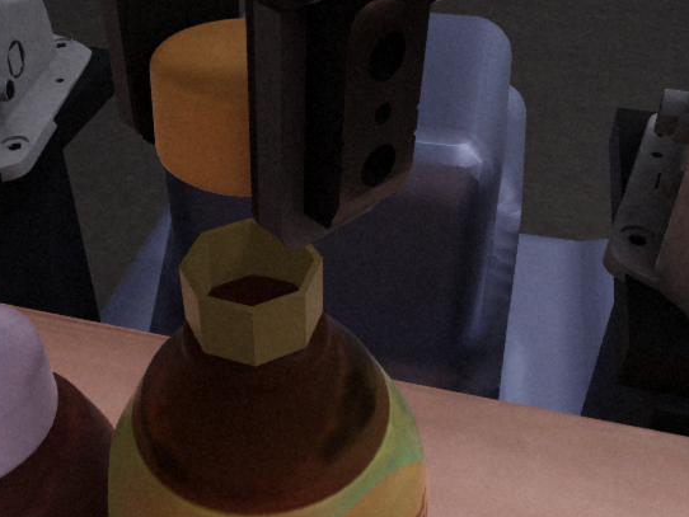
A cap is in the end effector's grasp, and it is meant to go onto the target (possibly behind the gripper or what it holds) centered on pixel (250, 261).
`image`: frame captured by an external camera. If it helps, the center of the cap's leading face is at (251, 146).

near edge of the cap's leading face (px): (255, 200)
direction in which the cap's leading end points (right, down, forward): [-0.01, 0.82, 0.57]
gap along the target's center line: 23.5 mm
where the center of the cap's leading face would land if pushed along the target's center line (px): (257, 256)
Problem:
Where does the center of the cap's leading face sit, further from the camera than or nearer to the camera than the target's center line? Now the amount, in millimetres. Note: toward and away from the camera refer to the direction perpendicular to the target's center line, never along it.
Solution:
further, 1.5 mm
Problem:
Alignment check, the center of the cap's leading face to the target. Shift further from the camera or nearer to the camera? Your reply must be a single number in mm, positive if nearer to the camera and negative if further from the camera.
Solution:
1.5
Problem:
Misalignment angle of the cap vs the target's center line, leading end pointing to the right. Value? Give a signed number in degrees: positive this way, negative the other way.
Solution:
-2.2
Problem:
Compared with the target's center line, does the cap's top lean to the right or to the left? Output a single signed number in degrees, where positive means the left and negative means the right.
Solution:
-2.2
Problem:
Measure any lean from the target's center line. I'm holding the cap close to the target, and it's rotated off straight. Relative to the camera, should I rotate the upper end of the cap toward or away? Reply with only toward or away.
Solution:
toward
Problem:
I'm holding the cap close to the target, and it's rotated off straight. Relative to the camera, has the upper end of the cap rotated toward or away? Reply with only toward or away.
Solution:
away
